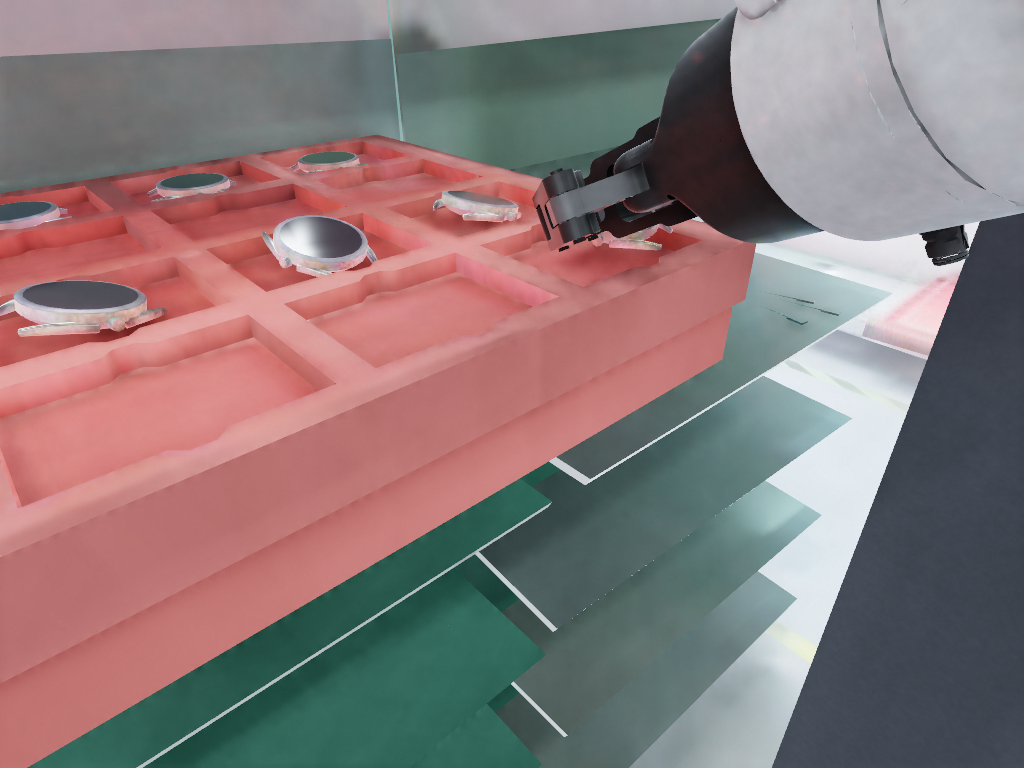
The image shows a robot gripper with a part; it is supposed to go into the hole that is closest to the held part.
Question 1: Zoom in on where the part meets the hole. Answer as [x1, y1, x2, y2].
[450, 70, 870, 490]
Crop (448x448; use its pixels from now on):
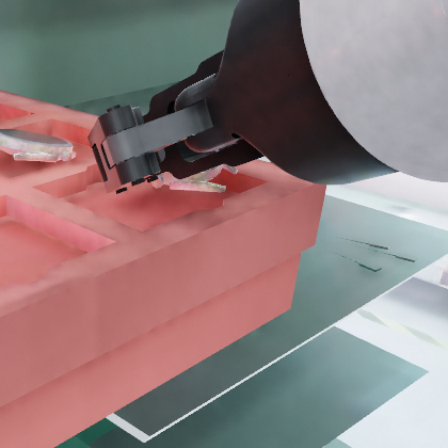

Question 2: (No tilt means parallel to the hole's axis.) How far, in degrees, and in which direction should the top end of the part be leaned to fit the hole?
3° to the left

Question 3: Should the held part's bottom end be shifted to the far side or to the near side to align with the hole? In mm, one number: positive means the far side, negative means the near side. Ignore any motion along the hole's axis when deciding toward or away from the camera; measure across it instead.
-7.7

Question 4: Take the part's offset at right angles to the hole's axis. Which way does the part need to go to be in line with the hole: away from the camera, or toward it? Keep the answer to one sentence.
It needs to go toward the camera.

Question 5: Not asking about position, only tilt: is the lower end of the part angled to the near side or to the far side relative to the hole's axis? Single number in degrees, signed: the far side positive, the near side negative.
+6

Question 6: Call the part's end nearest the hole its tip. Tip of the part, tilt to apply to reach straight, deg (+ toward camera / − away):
6°

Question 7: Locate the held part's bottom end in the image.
(172, 172)

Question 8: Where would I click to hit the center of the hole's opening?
(151, 184)

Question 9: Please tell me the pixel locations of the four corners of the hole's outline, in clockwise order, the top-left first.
(24, 184), (152, 147), (277, 183), (149, 234)

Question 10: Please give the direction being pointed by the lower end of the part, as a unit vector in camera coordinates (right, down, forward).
[-0.04, 0.79, 0.61]

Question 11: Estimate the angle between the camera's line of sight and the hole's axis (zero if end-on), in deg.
71

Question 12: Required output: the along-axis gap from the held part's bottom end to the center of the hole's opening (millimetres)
4.0

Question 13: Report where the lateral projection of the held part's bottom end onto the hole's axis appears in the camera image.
(151, 176)

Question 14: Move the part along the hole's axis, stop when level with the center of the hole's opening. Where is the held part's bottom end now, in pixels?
(171, 180)
